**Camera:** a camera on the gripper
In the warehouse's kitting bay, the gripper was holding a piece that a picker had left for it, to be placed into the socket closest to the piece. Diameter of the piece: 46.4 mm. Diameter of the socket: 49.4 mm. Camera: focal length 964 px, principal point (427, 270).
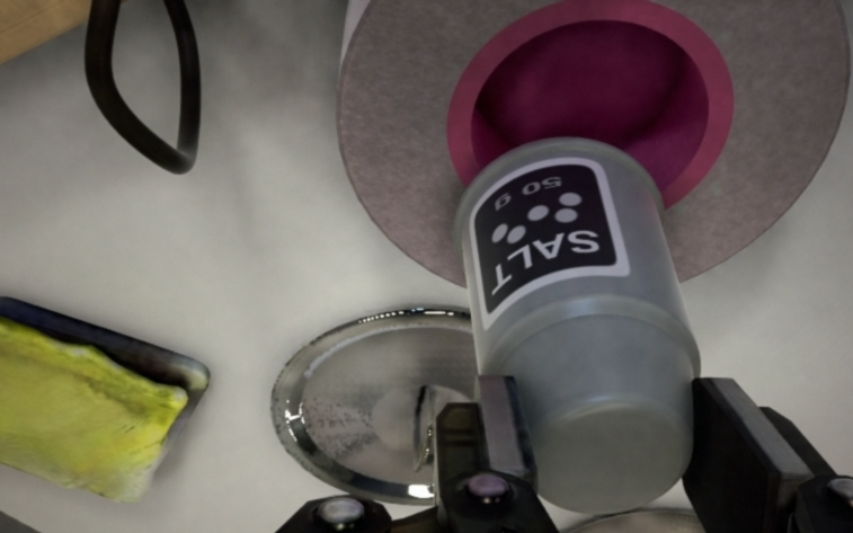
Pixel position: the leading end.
(557, 225)
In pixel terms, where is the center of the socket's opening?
(588, 127)
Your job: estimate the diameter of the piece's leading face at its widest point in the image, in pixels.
208
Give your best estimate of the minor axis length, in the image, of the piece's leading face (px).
170
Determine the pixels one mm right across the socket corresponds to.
4.9
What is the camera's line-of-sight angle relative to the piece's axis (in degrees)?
34
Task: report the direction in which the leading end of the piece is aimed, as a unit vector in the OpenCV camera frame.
[-0.01, -0.59, 0.81]
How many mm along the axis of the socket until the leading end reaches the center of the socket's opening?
3 mm
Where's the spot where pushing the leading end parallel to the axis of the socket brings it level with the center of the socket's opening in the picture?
(555, 215)
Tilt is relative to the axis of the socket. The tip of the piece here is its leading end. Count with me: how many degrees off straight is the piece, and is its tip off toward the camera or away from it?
6 degrees, away from the camera.
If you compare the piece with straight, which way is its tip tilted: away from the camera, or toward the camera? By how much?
Away from the camera, 6 degrees
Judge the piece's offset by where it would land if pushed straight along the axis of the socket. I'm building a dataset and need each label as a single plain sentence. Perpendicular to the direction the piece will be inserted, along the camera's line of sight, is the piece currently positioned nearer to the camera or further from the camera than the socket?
It is positioned further from the camera.
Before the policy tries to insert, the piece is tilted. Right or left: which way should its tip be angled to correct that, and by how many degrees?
Right, 2 degrees
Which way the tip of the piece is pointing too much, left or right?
It points too much to the left.
